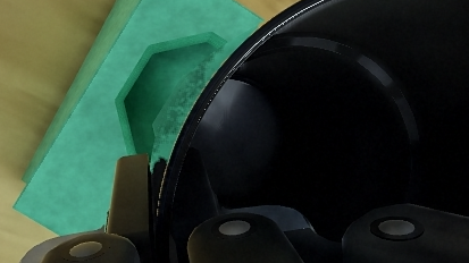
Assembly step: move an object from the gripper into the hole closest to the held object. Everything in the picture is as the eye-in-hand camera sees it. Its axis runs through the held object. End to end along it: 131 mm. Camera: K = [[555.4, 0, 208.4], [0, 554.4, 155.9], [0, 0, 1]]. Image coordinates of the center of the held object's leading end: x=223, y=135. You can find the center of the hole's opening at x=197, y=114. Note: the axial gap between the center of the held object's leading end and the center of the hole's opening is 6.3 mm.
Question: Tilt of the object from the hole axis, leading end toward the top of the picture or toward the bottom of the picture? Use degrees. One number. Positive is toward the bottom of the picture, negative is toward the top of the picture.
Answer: -3
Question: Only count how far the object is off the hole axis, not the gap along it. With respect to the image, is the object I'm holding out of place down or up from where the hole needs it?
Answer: down
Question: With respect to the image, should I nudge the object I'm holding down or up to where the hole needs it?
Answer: up
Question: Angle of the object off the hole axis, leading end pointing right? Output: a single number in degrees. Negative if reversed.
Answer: -8
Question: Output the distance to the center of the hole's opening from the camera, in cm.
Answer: 21.6 cm
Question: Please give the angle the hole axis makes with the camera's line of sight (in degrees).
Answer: 2
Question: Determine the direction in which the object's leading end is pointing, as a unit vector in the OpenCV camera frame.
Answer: [-0.19, -0.15, 0.97]
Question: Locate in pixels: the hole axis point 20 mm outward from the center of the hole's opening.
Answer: x=199, y=115
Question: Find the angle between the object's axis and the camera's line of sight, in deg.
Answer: 14
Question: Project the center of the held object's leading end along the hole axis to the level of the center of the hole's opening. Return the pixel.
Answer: x=222, y=134
